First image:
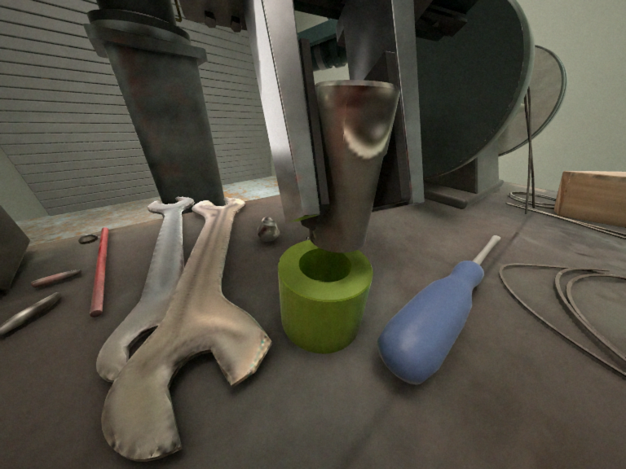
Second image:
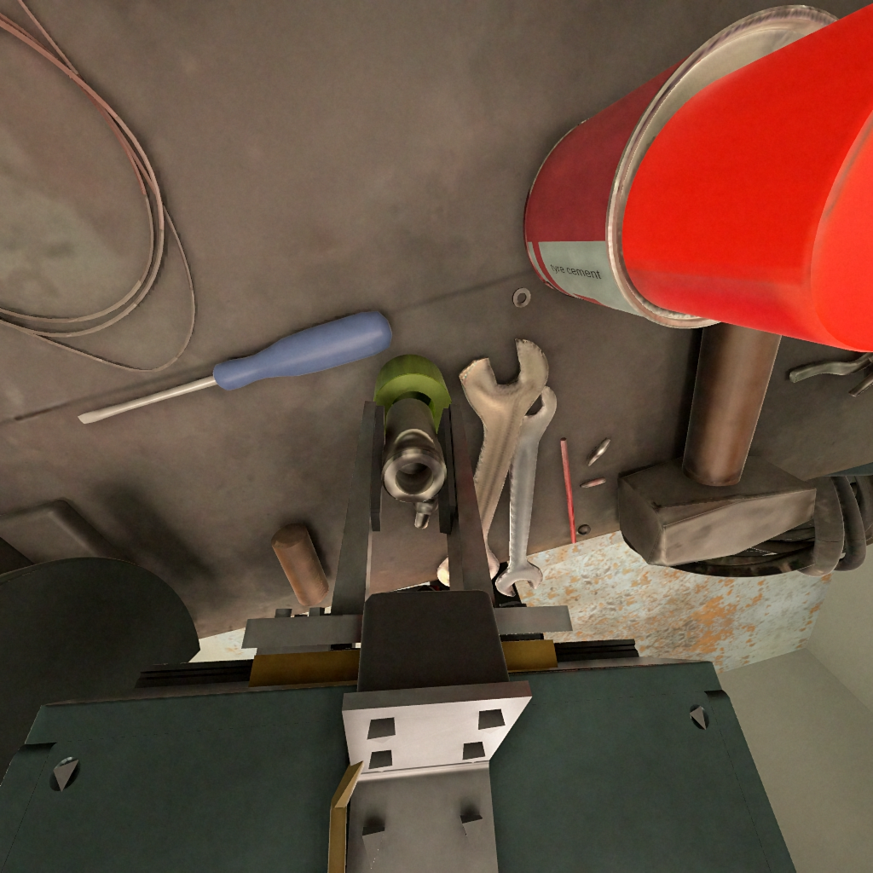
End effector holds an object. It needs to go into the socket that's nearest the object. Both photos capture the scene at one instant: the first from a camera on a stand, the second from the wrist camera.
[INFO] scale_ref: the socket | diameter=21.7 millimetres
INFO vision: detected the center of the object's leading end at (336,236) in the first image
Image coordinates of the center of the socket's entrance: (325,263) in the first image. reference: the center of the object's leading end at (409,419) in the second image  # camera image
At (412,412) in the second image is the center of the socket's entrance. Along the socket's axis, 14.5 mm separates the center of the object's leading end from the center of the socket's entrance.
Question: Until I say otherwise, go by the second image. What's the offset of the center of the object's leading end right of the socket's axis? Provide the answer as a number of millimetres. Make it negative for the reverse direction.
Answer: -1.9
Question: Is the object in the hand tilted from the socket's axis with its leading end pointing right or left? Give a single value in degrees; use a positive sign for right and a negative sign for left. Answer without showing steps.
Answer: 0
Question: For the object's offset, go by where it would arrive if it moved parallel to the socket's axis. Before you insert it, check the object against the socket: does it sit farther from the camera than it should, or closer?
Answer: Closer
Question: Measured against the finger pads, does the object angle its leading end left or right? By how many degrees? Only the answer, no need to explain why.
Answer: left, 1°
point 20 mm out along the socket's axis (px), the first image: (328,219)
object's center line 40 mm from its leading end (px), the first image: (352,105)
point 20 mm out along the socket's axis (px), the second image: (415,431)
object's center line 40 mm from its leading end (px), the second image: (414,471)
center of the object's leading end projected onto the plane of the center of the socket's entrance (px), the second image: (408,406)
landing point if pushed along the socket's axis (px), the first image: (333,266)
